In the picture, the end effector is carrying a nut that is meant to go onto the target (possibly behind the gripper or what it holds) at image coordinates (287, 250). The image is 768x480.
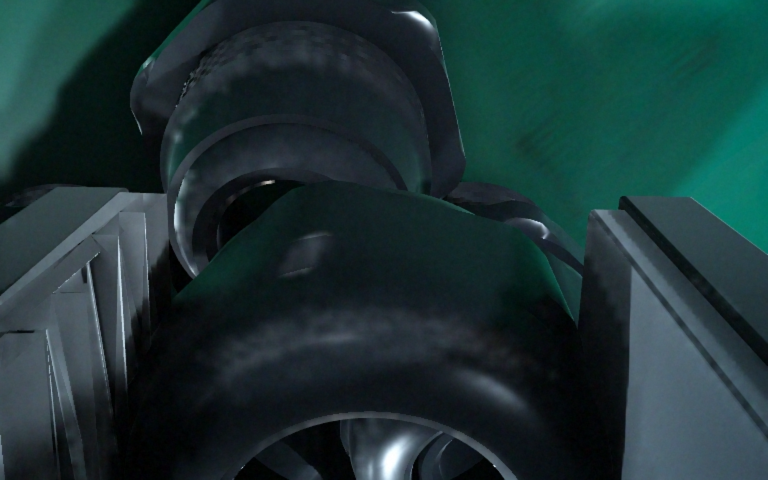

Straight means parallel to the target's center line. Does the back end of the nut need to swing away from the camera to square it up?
Yes
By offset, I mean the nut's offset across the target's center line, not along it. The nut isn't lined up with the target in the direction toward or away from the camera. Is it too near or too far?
Too far
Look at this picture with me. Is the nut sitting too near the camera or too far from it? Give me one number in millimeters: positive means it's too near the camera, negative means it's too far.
-6.4 mm
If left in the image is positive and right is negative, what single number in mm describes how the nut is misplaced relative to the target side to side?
-9.1 mm
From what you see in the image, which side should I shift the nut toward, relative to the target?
The left
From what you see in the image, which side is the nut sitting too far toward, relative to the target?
The right
